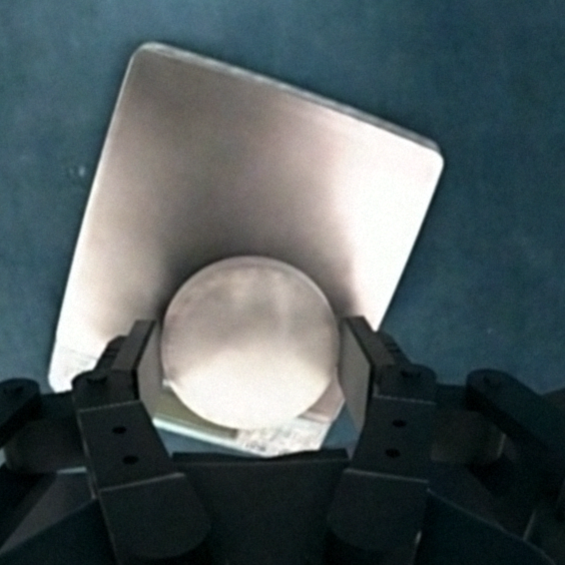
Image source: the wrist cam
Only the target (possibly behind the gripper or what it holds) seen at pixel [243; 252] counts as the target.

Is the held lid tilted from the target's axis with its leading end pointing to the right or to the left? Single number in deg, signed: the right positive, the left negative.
0

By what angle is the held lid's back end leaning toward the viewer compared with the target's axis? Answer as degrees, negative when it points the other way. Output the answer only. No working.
+1

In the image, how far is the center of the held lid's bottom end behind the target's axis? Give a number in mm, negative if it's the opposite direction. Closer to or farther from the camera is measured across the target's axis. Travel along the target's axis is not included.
+28

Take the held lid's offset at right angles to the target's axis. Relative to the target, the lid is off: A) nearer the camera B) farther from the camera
B
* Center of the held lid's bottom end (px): (249, 340)
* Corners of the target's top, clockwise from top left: (134, 43), (448, 155), (332, 427), (52, 344)
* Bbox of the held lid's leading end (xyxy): [163, 256, 334, 414]
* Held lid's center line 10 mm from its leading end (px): (250, 352)
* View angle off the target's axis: 14 degrees
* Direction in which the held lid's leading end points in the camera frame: [0.00, -0.24, 0.97]
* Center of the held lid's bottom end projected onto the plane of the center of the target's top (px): (249, 338)
